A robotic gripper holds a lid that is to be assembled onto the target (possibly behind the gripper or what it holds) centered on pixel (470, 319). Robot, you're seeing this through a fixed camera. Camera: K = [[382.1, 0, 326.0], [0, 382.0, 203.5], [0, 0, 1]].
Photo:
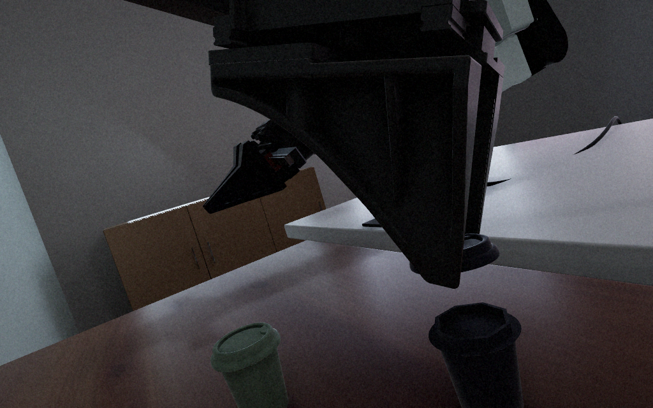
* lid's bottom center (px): [453, 260]
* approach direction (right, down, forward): [0.28, 0.95, 0.13]
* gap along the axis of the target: 2.27 cm
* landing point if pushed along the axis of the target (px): [466, 310]
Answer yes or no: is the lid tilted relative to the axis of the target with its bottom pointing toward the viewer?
yes
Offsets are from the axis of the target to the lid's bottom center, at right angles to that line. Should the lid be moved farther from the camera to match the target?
No
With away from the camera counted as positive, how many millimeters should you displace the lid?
-8.5 mm
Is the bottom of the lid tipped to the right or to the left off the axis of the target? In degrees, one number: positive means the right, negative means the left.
-1
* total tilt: 4 degrees
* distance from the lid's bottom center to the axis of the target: 0.85 cm
